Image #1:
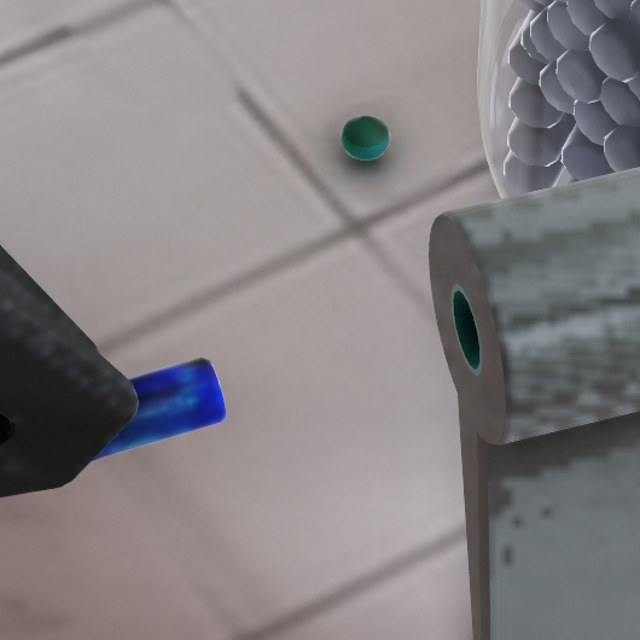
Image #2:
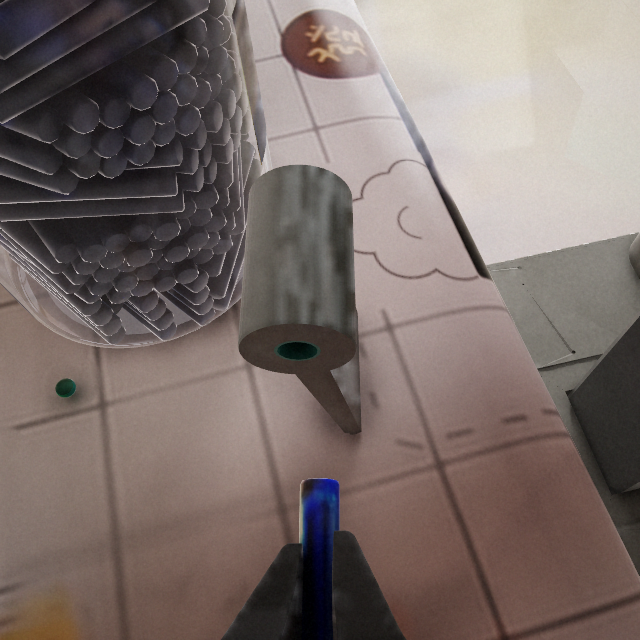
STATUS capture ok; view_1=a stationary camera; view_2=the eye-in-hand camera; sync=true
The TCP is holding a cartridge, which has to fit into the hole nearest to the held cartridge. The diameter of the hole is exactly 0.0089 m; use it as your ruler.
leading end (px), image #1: [218, 387]
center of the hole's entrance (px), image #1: [466, 329]
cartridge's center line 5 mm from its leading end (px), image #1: [173, 400]
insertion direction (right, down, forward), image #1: [0.94, -0.23, 0.25]
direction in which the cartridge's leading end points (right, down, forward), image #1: [0.94, -0.29, 0.16]
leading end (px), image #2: [319, 480]
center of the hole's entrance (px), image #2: [297, 351]
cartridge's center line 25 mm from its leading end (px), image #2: [319, 628]
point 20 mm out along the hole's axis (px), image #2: [295, 438]
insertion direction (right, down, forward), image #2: [0.00, -0.88, 0.48]
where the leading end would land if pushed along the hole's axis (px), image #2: [320, 336]
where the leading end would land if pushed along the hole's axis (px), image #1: [485, 324]
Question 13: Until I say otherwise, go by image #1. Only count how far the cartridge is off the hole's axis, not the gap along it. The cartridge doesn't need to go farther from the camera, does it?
Yes, it does.
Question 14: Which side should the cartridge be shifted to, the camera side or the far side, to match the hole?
The far side, 9 mm.
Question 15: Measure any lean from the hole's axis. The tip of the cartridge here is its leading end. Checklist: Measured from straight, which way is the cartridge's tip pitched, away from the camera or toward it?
The tip is pitched 5° toward the camera.
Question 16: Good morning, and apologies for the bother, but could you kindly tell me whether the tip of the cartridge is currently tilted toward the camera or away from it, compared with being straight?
Toward
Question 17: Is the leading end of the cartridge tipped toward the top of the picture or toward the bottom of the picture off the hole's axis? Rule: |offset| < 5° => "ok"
ok
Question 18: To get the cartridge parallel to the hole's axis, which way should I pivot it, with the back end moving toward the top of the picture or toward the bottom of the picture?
up
